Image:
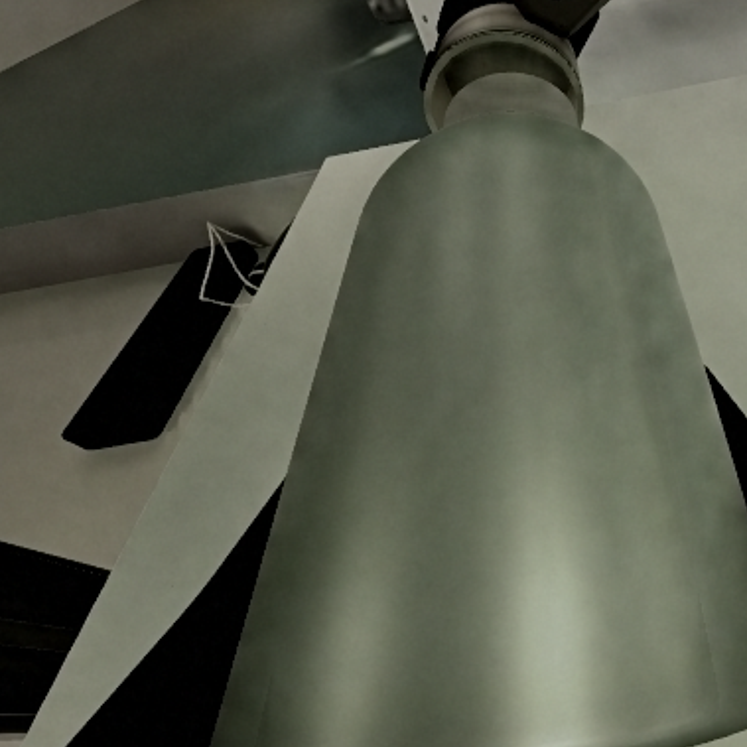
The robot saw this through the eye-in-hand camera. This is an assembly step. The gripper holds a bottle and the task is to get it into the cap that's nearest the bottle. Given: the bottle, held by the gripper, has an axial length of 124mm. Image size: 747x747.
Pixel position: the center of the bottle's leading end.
[511, 131]

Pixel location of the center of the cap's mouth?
[505, 112]

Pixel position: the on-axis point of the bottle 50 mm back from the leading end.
[514, 260]

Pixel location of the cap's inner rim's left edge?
[430, 105]

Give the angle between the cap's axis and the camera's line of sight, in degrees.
30.0°

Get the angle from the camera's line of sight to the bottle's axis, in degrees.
38.2°

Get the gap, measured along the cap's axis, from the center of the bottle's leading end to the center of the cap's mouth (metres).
0.0068 m

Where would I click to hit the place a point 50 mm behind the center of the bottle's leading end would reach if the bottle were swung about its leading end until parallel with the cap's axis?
[505, 246]

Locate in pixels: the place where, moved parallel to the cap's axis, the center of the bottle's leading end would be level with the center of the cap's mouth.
[512, 120]

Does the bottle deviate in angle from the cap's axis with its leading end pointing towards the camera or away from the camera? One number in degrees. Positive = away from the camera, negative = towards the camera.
-5.8

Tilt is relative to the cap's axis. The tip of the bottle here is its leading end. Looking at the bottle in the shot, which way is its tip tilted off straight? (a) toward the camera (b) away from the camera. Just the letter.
a

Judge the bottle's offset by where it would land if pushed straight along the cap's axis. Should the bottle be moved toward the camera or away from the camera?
toward the camera

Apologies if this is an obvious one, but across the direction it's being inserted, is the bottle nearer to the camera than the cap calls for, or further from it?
further

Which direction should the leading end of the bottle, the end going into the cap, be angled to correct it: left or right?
right

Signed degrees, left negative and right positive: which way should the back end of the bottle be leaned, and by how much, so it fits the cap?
-2.6°
